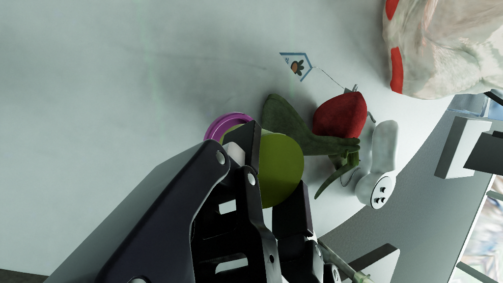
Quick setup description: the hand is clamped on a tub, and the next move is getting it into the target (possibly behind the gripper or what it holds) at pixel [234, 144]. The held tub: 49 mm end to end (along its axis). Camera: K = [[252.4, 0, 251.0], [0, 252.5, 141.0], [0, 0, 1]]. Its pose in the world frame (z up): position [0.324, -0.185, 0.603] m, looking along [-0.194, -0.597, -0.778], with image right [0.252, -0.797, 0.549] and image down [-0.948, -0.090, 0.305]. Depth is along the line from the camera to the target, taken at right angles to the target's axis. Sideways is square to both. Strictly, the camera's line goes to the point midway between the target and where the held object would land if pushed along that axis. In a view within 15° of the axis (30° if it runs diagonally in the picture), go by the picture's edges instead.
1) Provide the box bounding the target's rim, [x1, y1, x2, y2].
[210, 118, 256, 168]

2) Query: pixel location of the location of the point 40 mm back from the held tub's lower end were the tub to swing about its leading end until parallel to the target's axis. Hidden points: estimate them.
[273, 168]

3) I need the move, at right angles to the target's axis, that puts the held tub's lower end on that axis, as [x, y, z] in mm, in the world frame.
[-1.3, -2.7, 0.0]

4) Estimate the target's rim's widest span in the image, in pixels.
54 px

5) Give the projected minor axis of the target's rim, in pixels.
43 px

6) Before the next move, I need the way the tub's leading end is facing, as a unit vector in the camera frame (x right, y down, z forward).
[-0.41, -0.30, 0.86]

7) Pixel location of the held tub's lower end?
[240, 147]

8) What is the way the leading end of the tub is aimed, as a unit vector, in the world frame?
[0.02, -0.16, -0.99]

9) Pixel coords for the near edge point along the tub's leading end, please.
[221, 135]

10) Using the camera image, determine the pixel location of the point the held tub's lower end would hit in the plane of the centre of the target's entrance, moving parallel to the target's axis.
[232, 142]

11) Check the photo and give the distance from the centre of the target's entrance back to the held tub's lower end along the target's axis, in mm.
12.3 mm

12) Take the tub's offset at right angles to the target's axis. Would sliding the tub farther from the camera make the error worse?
No

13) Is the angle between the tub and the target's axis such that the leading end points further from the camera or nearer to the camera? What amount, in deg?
Further, 8°

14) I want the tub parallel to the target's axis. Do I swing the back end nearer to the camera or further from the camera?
Further

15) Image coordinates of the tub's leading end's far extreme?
[257, 158]

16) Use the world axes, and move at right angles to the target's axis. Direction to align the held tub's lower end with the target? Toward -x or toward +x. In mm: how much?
-x, 1.3 mm

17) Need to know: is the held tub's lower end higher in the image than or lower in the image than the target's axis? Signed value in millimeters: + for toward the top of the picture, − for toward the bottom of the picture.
0.2
